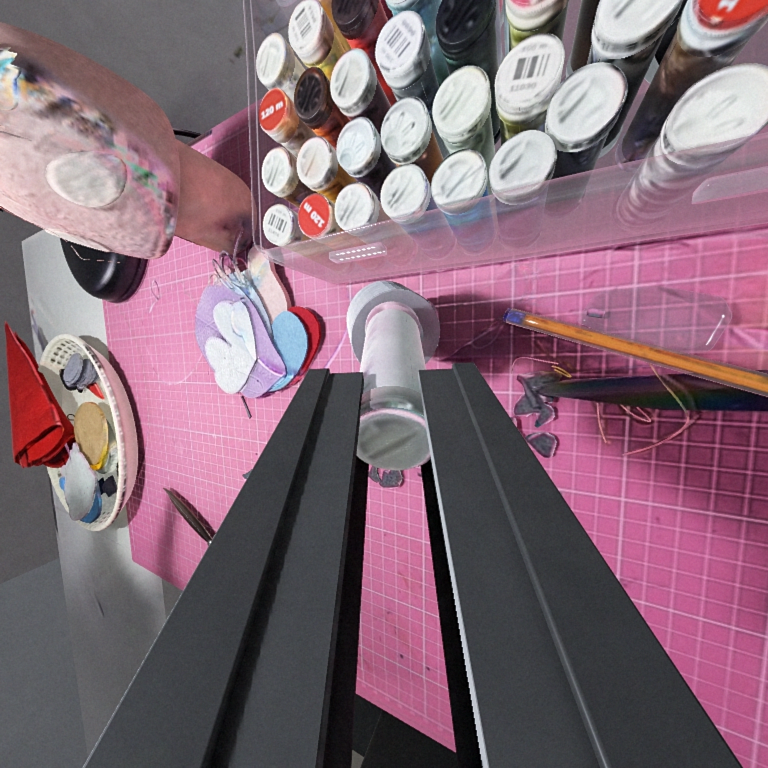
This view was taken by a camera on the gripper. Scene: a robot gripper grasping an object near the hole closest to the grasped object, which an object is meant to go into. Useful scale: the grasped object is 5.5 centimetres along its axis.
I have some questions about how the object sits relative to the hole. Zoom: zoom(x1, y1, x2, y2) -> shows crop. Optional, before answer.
zoom(300, 200, 530, 430)
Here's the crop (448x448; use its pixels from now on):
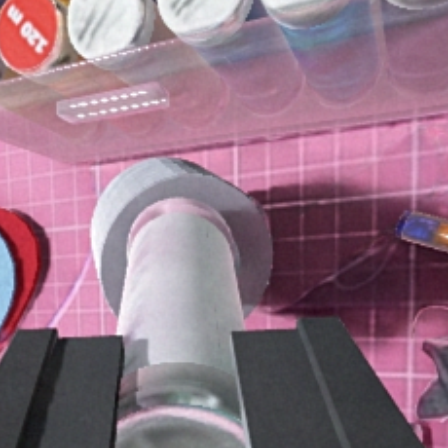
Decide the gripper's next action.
Tilt the object's back end 12° right and 8° up in the image, pivoting on its leading end. Move the object 2.5 mm right and 5.5 mm down in the image. Then push it straight in.
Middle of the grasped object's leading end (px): (180,247)
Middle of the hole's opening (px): (188,267)
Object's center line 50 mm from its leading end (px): (177,427)
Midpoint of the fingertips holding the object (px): (180,415)
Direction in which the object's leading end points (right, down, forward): [0.03, -0.57, 0.82]
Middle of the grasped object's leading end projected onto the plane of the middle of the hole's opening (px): (176,241)
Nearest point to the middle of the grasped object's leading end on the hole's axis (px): (193,274)
